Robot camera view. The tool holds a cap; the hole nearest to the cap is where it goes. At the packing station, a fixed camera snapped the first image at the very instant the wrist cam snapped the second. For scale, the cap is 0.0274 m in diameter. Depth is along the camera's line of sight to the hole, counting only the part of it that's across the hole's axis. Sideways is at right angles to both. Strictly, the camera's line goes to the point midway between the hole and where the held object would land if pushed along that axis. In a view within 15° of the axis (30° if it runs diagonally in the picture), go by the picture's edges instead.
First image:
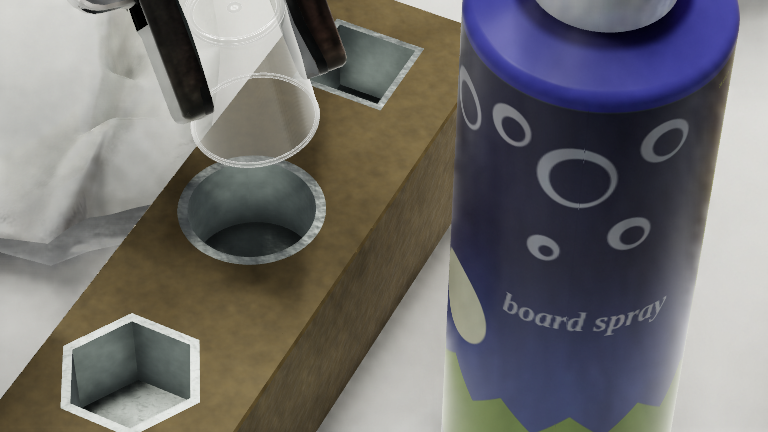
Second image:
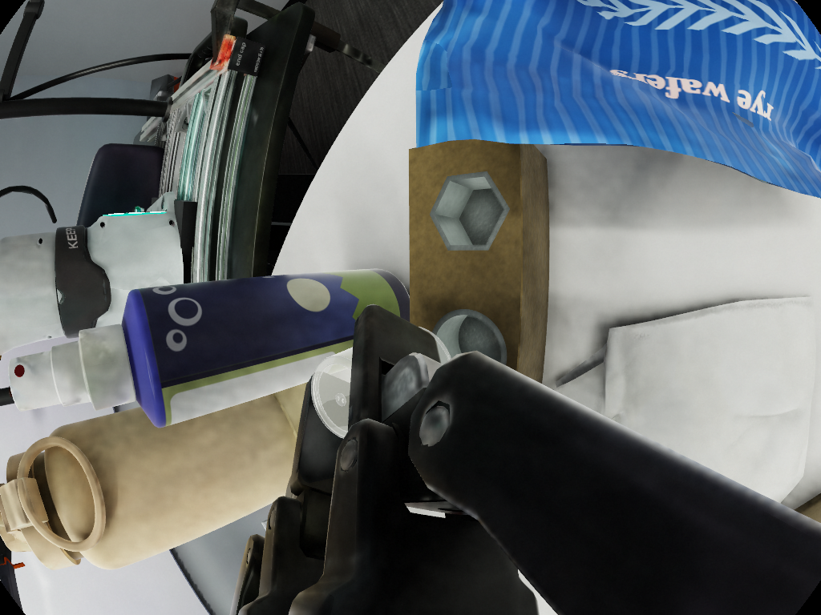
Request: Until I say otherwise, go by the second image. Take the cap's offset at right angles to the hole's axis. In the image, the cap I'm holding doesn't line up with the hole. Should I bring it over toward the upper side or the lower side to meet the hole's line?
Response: lower
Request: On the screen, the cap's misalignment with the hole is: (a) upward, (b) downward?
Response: (a) upward
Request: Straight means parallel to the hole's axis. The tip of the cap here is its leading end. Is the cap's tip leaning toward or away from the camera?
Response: It's leaning away from the camera.
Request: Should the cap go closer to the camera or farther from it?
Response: Closer
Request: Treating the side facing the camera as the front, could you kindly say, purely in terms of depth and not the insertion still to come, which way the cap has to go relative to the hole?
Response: Toward the front
